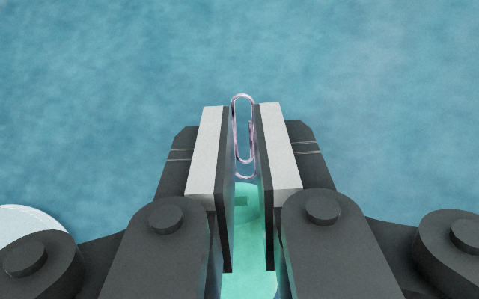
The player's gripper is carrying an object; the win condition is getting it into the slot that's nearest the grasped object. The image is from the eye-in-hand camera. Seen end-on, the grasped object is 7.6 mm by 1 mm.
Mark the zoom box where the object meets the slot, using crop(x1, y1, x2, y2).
crop(160, 80, 320, 240)
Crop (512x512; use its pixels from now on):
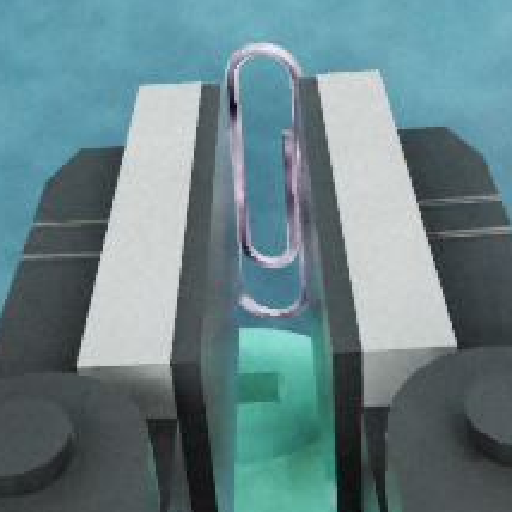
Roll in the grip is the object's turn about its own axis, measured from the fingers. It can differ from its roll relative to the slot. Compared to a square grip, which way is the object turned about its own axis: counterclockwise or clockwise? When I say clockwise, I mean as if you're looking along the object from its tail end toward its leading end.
clockwise
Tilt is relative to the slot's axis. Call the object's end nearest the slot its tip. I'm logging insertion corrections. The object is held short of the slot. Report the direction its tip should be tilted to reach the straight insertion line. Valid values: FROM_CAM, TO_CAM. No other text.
TO_CAM
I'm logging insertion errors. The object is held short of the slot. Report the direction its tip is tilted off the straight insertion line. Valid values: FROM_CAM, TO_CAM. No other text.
FROM_CAM
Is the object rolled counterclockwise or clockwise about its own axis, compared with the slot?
clockwise
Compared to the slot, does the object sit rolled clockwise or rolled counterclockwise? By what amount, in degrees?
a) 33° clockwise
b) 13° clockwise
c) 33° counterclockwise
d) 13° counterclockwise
b
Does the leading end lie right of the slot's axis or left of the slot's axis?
right
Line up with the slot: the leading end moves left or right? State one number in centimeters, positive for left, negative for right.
0.56
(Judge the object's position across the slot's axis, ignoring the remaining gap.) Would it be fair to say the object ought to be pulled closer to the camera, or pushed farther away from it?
pulled
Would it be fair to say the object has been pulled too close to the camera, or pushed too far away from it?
pushed
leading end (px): [274, 318]
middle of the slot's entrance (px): [222, 389]
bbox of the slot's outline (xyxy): [156, 370, 287, 408]
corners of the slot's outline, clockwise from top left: [161, 379], [285, 370], [287, 400], [156, 408]
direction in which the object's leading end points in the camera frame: [0.06, 0.83, 0.56]
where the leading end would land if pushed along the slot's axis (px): [278, 375]
